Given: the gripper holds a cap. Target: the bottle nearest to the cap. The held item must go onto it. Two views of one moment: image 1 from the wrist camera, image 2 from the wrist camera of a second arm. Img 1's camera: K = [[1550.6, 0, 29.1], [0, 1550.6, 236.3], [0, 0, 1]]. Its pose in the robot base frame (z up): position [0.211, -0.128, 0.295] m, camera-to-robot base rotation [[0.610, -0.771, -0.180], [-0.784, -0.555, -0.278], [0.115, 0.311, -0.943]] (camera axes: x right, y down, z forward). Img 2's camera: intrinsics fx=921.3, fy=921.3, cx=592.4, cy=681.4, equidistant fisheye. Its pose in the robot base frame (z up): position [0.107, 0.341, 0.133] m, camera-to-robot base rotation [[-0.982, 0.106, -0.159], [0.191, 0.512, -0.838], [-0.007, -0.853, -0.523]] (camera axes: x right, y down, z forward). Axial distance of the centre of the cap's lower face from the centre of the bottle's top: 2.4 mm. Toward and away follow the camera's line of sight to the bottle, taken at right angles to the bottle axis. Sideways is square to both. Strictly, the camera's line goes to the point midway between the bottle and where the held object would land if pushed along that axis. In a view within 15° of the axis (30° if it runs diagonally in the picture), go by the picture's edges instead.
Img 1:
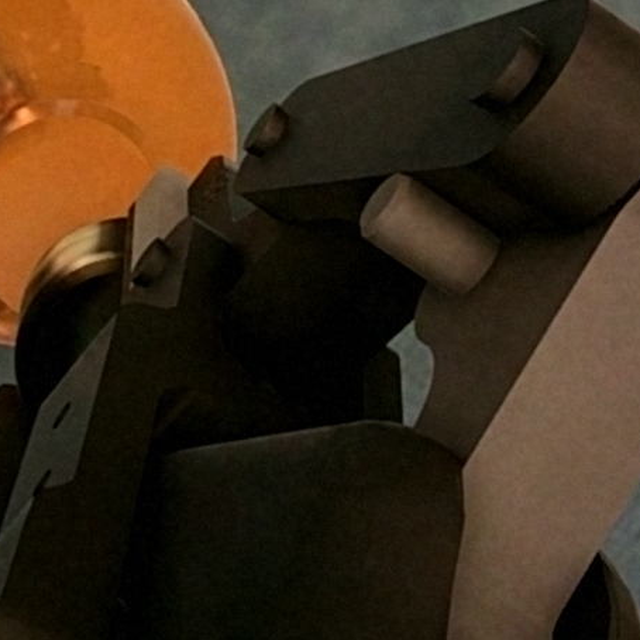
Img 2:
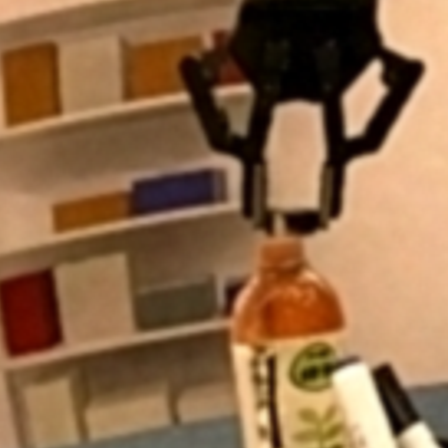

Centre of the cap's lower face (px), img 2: (291, 234)
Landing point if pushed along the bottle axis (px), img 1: (130, 315)

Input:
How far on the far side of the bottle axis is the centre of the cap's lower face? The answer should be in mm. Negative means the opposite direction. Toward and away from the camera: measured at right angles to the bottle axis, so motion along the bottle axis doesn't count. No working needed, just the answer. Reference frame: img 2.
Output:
12.2

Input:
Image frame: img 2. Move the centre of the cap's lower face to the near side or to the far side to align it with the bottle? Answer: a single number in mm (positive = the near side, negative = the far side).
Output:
12.2

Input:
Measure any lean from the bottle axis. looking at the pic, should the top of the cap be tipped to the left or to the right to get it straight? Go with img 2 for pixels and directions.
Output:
left

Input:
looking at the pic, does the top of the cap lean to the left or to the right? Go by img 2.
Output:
right

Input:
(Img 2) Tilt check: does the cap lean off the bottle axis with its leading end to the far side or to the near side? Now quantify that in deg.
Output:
7 degrees to the far side
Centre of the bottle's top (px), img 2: (280, 240)
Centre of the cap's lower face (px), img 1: (133, 322)
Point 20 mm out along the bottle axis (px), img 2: (278, 205)
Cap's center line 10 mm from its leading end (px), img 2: (291, 217)
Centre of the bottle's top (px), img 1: (75, 236)
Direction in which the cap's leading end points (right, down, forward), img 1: [0.04, -0.34, 0.94]
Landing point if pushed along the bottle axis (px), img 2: (291, 238)
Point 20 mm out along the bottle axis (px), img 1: (99, 289)

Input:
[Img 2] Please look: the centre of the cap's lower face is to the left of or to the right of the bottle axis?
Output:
Right

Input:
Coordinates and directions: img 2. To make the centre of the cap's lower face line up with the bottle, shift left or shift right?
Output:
Left
